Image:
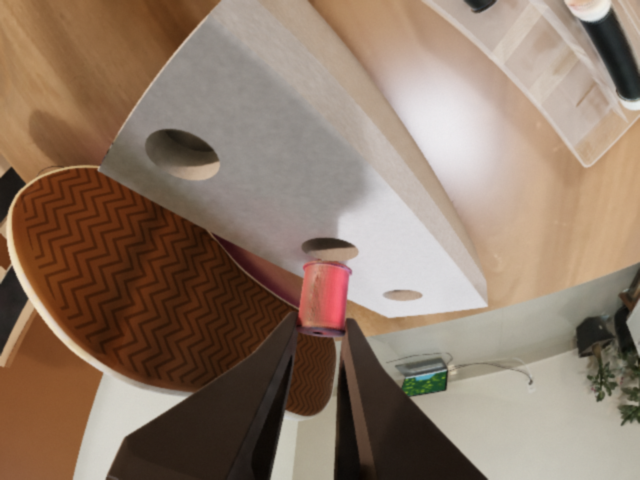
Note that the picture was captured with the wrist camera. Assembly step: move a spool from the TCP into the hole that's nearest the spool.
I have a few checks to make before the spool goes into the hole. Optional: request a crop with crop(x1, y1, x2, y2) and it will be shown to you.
crop(270, 200, 400, 330)
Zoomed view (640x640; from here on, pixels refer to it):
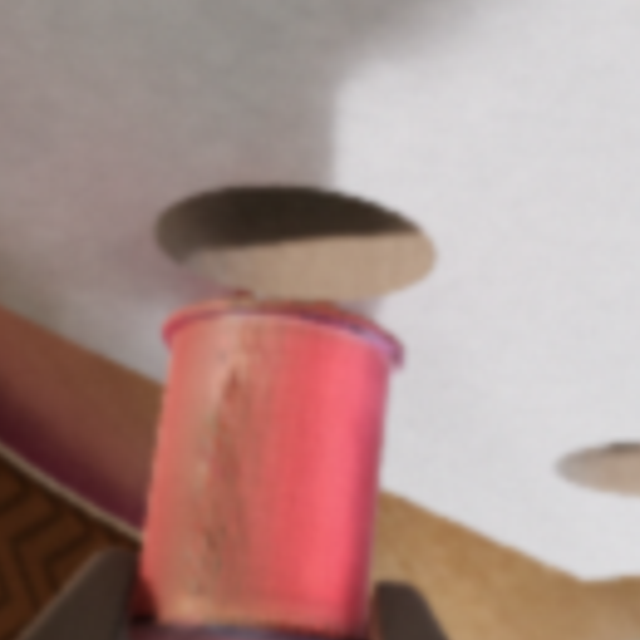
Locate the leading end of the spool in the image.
[284, 336]
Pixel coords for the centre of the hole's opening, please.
[294, 248]
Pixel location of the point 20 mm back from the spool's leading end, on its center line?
[252, 601]
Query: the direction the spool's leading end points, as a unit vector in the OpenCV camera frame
[0.12, -0.90, 0.42]
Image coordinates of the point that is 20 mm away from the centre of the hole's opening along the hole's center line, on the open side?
[264, 523]
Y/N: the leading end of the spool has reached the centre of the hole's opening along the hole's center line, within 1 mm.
No
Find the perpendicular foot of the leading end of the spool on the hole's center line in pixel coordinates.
[289, 298]
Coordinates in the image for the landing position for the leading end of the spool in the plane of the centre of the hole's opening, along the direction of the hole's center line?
[289, 288]
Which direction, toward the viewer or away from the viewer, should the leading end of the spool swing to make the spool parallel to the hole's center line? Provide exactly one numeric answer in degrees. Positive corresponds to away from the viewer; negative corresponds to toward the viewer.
1
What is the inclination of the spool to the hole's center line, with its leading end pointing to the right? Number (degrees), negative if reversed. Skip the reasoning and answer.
1
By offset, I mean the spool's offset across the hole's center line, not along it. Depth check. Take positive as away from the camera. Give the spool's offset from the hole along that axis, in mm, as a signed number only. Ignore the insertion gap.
+7.5
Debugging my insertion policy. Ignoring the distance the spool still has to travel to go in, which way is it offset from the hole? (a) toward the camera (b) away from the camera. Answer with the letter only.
b
